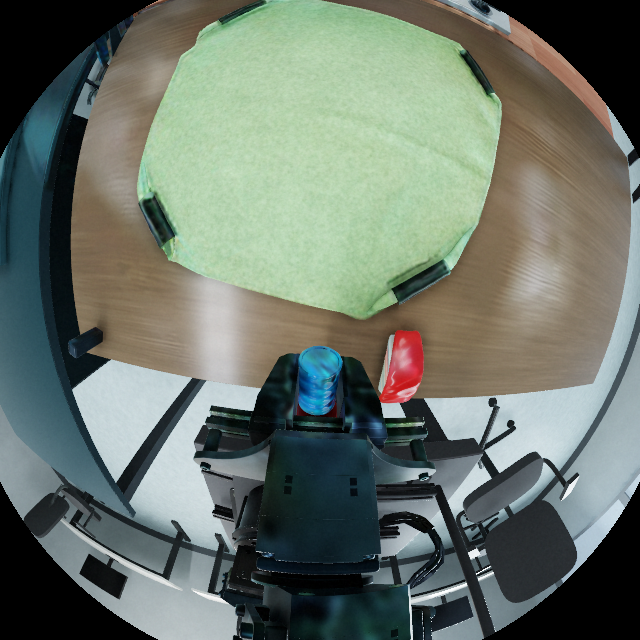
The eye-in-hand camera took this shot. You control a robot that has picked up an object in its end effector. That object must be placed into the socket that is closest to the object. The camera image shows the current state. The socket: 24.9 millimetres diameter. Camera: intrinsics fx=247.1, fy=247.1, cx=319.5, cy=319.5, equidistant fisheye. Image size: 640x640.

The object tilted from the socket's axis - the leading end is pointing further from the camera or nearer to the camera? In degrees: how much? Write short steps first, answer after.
If it were straight, the object would be seen about 36° from end-on
It's seen about 35° from end-on
Its back end leans 36 - 35 = 1° nearer to the camera, so its leading end points further from the camera
Answer: further, 1°
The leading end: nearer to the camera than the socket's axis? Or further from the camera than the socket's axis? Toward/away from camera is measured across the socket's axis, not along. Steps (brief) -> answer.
Leading end at (316, 400), socket at (318, 411)
Gap along the axis ≈ 1.4 mm
Pushed straight in, it lands at (316, 401)
Its miss has a component of 9.1 px further from the camera
Scale that way ≈ 1.34 px/mm
Offset = 9.1 / 1.34 = 6.8 mm
Answer: further
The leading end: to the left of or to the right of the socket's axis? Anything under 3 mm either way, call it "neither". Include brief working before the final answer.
Leading end at (316, 400), socket at (318, 411)
Gap along the axis ≈ 1.4 mm
Pushed straight in, it lands at (316, 401)
Its miss has a component of 3.2 px to the left
Scale that way ≈ 1.68 px/mm
Offset = 3.2 / 1.68 = 1.9 mm
Answer: neither
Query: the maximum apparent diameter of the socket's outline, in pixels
42 px
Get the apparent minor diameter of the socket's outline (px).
34 px
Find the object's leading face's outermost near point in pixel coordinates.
(314, 415)
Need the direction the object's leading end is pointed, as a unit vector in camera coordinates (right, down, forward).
[-0.06, 0.81, 0.59]
